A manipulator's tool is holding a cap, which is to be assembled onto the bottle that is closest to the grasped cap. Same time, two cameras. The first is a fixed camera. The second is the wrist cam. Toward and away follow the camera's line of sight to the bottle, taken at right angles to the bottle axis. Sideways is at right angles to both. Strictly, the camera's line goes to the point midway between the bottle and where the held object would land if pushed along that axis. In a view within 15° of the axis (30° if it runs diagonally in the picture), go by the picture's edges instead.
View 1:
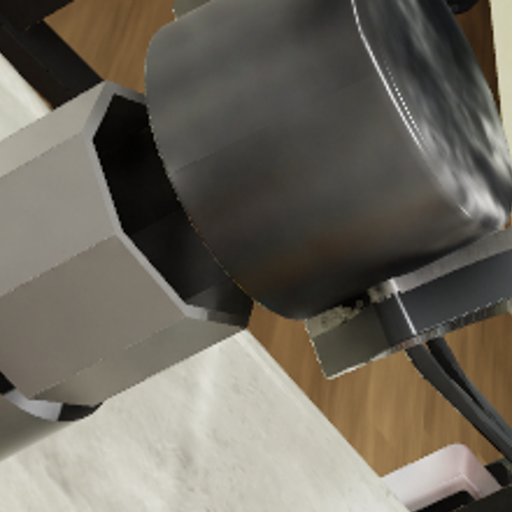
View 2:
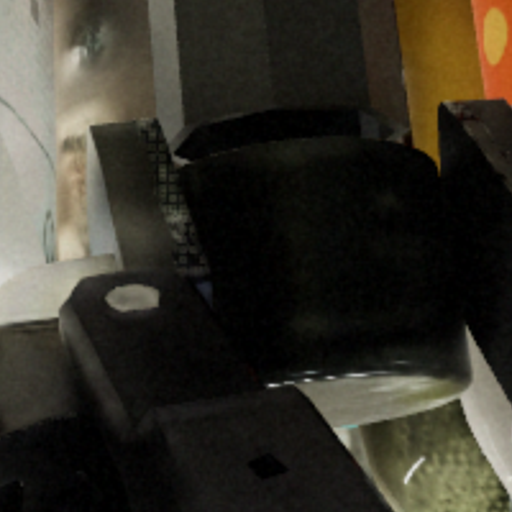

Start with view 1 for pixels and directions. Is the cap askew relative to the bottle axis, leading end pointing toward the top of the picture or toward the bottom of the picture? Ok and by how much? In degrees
3 degrees up
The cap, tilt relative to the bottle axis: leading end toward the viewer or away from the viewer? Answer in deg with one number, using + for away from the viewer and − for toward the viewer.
-1
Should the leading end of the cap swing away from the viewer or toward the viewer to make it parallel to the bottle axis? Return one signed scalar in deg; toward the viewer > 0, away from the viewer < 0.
-1
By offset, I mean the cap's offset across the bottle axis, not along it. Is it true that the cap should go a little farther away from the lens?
No
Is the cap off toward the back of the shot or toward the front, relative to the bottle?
Toward the back
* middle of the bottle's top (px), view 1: (177, 205)
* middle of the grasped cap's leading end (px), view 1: (240, 173)
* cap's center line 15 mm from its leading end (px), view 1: (363, 115)
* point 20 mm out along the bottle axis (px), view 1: (337, 119)
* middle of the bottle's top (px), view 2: (282, 142)
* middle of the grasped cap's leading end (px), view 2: (286, 186)
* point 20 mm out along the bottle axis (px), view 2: (300, 315)
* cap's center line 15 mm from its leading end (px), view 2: (306, 319)
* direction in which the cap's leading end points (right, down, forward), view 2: [-0.08, -0.91, 0.40]
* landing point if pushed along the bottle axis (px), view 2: (280, 133)
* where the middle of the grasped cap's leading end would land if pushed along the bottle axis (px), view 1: (192, 199)
